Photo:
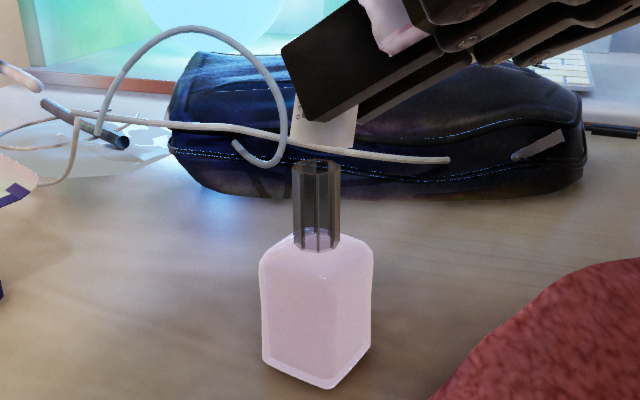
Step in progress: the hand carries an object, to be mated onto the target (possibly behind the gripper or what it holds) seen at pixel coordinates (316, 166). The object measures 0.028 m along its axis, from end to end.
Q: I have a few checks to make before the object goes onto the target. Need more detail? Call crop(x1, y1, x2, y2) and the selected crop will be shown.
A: crop(250, 100, 370, 220)
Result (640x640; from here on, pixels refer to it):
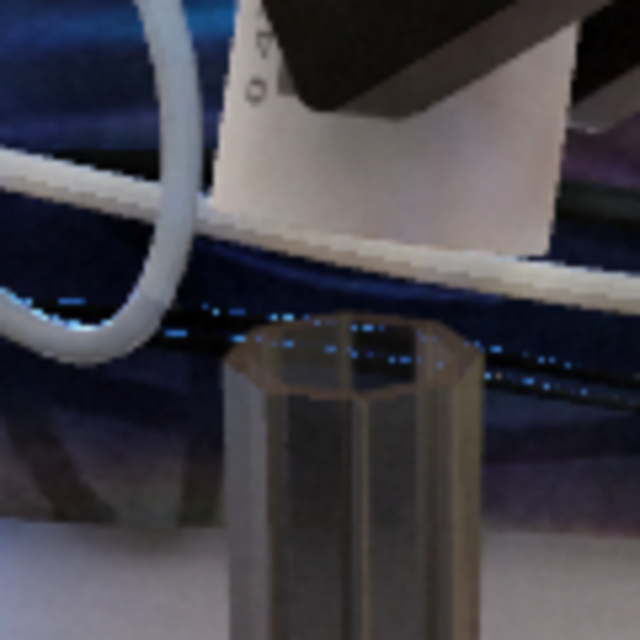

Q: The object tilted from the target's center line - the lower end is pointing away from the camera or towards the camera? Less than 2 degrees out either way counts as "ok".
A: Towards

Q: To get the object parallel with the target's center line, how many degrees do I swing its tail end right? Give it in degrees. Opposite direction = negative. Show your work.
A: Lower end at [378, 230]
10 mm back along its center line: [405, 39]
If it were straight, that would be at [378, 44]
The difference has a component of 27.7 px right
At about 19.46 px/mm, that's 27.7 / 19.46 = 1.4 mm
Its tail end leans asin(1.4 / 10) = 8° that way, so its lower end points left
Answer: -8
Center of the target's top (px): [353, 354]
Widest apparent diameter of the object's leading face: 340 px
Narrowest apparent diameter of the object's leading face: 22 px
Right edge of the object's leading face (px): [546, 254]
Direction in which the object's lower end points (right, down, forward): [-0.14, 0.98, 0.15]
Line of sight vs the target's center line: 69 degrees
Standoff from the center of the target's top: 6.1 mm
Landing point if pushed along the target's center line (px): [378, 340]
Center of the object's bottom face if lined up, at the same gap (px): [352, 244]
